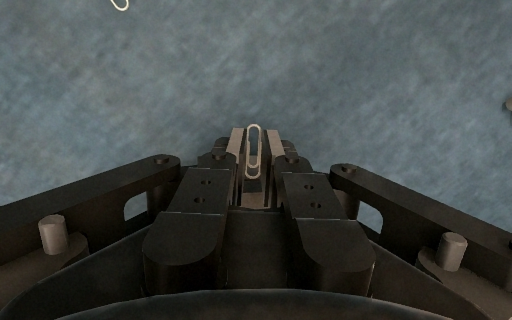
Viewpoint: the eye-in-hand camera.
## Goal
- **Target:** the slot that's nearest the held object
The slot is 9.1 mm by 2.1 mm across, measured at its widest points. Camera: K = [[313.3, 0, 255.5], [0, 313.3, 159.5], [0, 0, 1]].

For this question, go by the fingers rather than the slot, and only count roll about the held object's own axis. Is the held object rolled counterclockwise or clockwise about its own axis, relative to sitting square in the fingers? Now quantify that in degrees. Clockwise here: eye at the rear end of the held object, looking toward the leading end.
Unclear from this view: probably between 8 deg clockwise and 22 deg counterclockwise. A closer look or another angle would help.
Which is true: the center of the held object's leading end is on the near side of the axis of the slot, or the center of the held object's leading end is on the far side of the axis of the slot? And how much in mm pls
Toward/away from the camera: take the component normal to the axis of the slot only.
near side, 4.0 mm
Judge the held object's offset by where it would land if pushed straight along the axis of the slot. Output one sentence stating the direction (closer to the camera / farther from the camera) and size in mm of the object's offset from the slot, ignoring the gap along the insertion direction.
The object is 4.0 mm closer to the camera.
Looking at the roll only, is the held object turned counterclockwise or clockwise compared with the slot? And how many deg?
Hard to tell from this view: somewhere between 32 deg clockwise and 2 deg clockwise. A closer look or another angle would help.
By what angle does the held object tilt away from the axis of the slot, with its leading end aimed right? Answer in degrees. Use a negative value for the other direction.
0
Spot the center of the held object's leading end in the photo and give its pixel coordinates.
(252, 178)
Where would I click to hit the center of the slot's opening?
(252, 179)
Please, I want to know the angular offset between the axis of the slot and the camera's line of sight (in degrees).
64 deg
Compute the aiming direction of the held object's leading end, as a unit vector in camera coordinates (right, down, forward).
[-0.06, 0.93, 0.37]
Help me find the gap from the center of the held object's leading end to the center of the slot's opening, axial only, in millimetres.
2.7 mm
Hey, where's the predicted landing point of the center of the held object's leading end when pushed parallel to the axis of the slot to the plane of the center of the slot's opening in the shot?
(252, 183)
